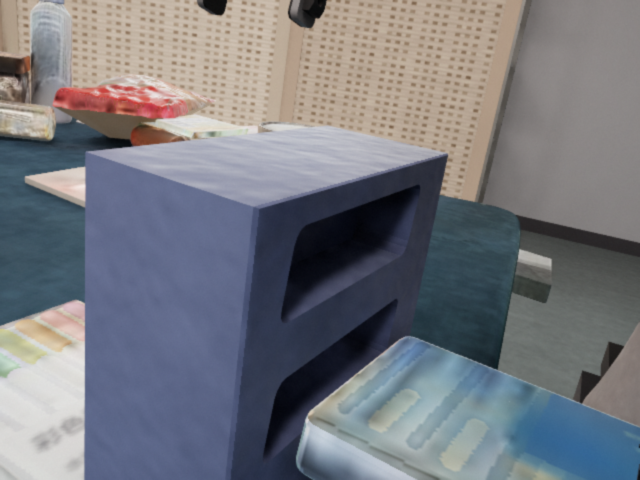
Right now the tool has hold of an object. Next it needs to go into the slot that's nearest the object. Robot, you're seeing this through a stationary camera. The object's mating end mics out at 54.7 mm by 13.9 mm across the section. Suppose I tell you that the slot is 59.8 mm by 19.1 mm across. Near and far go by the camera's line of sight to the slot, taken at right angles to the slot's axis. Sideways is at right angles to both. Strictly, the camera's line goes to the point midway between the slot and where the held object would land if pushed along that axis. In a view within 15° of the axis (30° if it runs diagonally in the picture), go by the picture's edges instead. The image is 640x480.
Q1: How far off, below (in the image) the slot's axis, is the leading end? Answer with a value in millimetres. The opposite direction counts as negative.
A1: +3.7
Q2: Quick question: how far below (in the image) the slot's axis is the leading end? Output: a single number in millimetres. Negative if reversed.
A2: +3.7
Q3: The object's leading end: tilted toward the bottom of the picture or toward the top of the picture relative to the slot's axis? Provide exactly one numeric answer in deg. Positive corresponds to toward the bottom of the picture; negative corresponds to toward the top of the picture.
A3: -0.5
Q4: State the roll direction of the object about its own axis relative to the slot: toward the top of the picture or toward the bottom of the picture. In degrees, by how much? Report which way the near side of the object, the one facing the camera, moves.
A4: Up, 0.2 degrees
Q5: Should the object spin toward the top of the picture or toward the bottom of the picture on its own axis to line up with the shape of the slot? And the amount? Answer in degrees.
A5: Down, 0.2 degrees
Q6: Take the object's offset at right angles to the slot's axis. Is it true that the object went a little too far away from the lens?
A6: Yes
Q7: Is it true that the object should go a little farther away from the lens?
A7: No
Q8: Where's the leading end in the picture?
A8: (352, 391)
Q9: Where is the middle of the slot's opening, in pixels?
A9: (340, 369)
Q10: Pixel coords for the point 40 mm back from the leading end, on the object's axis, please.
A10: (508, 465)
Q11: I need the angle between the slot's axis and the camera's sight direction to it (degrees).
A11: 69.2 degrees
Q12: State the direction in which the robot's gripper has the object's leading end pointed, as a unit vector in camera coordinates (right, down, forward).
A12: [-0.84, -0.29, 0.47]
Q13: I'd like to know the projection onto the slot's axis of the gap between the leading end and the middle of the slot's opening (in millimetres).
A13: 1.2 mm
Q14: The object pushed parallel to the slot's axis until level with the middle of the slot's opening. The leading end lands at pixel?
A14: (348, 389)
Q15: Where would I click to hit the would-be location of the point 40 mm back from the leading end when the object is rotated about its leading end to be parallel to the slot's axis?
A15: (509, 463)
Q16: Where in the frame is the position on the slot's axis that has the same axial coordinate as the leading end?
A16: (345, 371)
